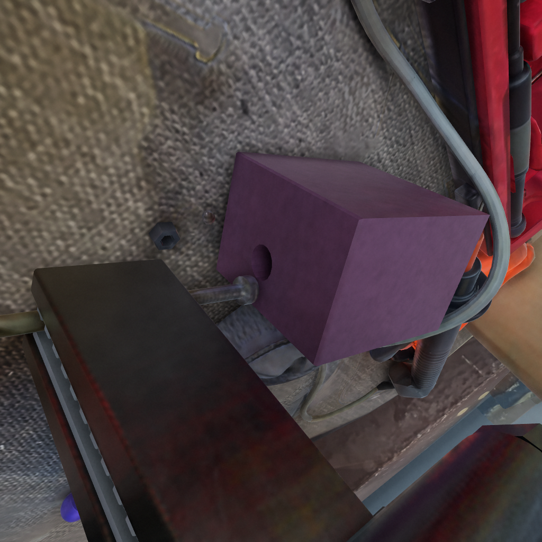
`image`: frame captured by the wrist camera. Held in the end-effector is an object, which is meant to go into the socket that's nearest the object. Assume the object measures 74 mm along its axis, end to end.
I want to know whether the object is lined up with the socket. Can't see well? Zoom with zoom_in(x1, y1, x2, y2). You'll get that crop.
zoom_in(150, 200, 310, 360)
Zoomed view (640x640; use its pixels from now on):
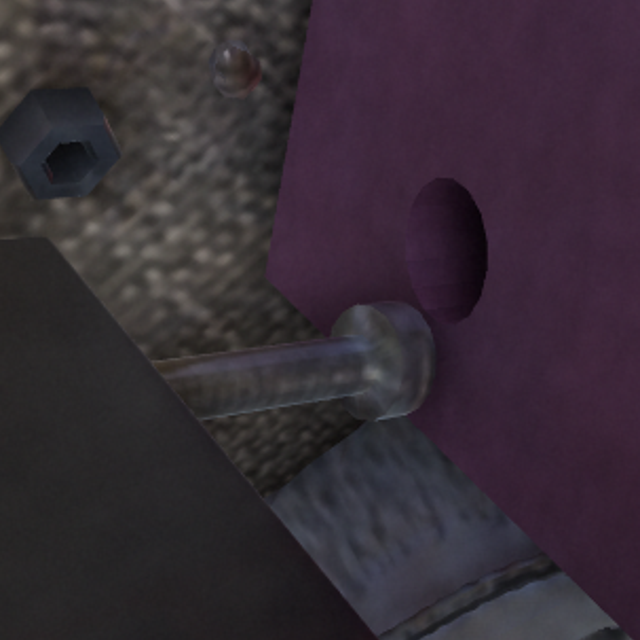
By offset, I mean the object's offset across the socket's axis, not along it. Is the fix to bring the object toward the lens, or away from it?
Toward the lens, 4.5 mm.
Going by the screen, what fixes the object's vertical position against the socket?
Bring it higher
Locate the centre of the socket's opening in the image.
[445, 251]
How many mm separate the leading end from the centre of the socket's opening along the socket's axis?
0.6 mm
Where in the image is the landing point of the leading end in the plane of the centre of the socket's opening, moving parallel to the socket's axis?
[416, 355]
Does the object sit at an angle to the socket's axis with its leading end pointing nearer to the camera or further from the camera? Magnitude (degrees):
further, 8 deg
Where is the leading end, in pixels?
[408, 356]
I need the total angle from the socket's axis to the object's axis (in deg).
8 deg
